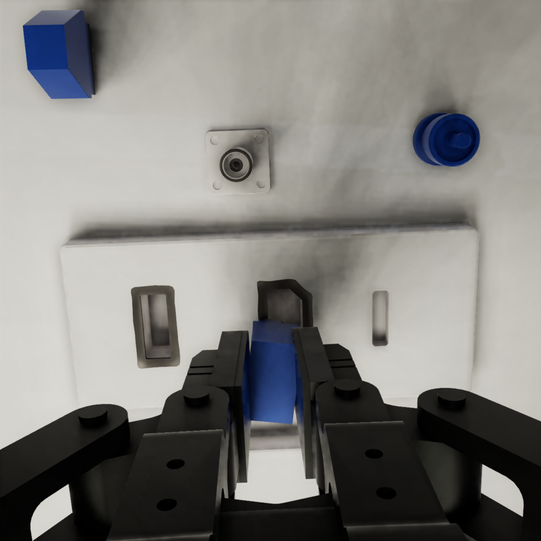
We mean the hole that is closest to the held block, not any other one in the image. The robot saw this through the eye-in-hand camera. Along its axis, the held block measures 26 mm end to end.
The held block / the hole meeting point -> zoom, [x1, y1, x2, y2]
[200, 250, 400, 450]
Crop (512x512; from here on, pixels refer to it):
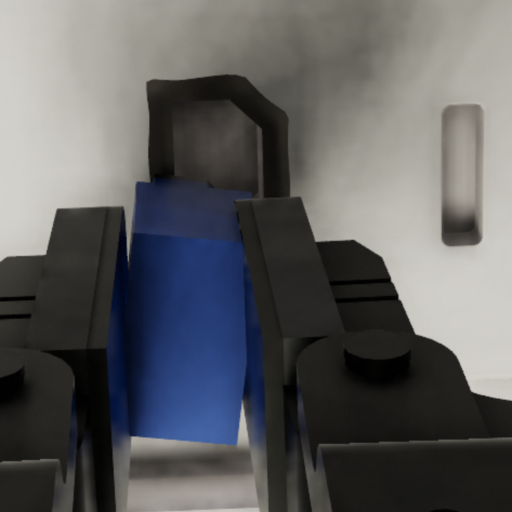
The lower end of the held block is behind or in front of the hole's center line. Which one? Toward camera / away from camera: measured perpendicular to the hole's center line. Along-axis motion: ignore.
Behind
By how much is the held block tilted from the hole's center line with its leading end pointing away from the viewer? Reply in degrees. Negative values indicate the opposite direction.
+0.9
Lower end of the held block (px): (182, 246)
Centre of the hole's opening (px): (218, 180)
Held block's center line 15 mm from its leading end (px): (184, 296)
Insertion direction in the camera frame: [-0.02, -0.23, 0.97]
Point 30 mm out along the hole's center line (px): (231, 283)
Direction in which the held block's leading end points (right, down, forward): [-0.01, -0.22, 0.98]
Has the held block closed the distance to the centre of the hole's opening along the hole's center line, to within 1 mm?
Yes
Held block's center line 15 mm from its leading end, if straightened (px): (184, 298)
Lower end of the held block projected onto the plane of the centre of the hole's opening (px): (182, 244)
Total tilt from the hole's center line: 1.0°
